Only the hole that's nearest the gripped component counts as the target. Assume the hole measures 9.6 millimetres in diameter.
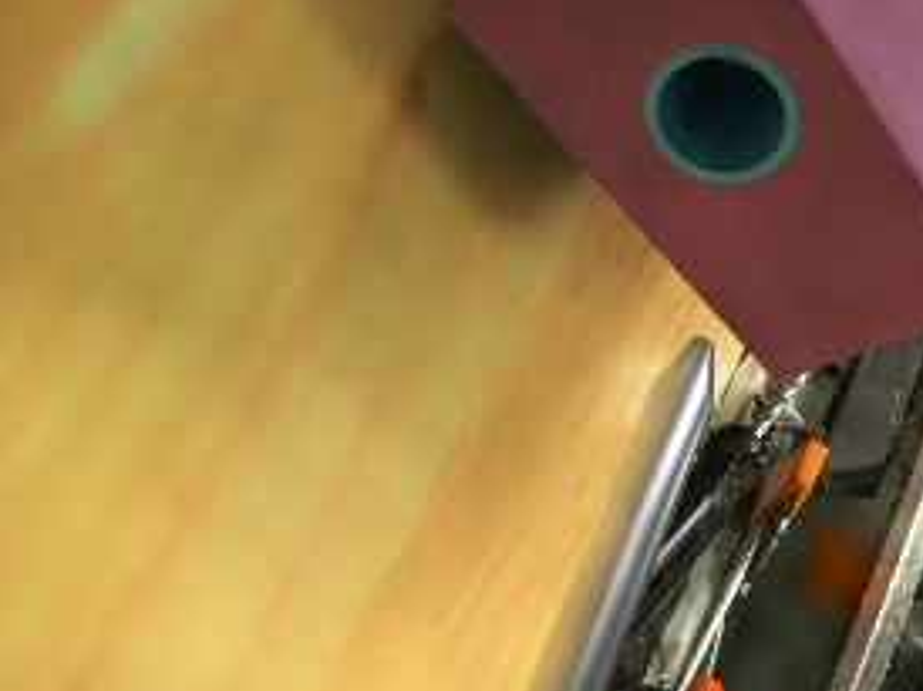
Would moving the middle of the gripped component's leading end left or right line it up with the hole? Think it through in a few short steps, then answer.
Leading end at (703, 343), hole at (720, 118)
Gap along the axis ≈ 20.6 mm
Pushed straight in, it lands at (758, 140)
Its miss has a component of 41.9 px right
Scale that way ≈ 13.52 px/mm
Offset = 41.9 / 13.52 = 3.1 mm
Final answer: Left
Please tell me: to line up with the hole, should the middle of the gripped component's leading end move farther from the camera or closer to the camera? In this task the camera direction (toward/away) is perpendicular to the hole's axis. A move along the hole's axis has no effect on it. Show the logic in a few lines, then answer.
Leading end at (703, 343), hole at (720, 118)
Gap along the axis ≈ 20.6 mm
Pushed straight in, it lands at (758, 140)
Its miss has a component of 10.0 px farther from the camera
Scale that way ≈ 11.66 px/mm
Offset = 10.0 / 11.66 = 0.9 mm
Final answer: Closer
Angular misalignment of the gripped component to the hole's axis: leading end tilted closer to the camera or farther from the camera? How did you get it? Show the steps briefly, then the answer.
Leading end at (703, 343)
20 mm back along its center line: (591, 617)
If it were straight, that would be at (632, 606)
The difference has a component of 28.3 px farther from the camera
At about 7.96 px/mm, that's 28.3 / 7.96 = 3.6 mm
Its tail end leans asin(3.6 / 20) = 10° that way, so its leading end points closer to the camera
Final answer: Closer
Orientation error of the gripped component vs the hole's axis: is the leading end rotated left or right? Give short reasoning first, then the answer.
Leading end at (703, 343)
20 mm back along its center line: (591, 617)
If it were straight, that would be at (632, 606)
The difference has a component of 36.0 px left
At about 17.47 px/mm, that's 36.0 / 17.47 = 2.1 mm
Its tail end leans asin(2.1 / 20) = 6° that way, so its leading end points right
Final answer: Right
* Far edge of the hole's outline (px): (706, 170)
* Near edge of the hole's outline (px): (736, 59)
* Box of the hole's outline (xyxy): [656, 57, 785, 172]
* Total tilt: 12°
